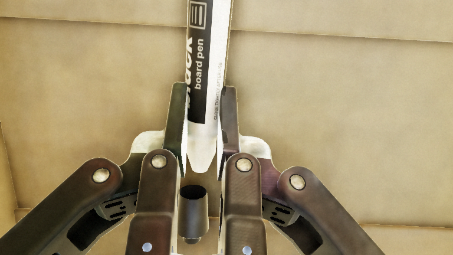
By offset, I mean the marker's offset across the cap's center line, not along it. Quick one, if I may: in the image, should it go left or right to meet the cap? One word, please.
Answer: left

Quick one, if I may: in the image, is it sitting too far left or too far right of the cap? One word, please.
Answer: right

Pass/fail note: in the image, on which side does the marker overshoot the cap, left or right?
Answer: Right

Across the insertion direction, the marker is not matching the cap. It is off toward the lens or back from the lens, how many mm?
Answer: Toward the lens, 2 mm.

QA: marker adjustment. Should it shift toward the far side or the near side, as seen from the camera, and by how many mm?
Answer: Far side, 2 mm

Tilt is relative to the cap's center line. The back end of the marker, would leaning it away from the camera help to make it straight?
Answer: Yes

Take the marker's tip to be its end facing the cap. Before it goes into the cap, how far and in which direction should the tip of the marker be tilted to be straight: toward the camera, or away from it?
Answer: 4° toward the camera
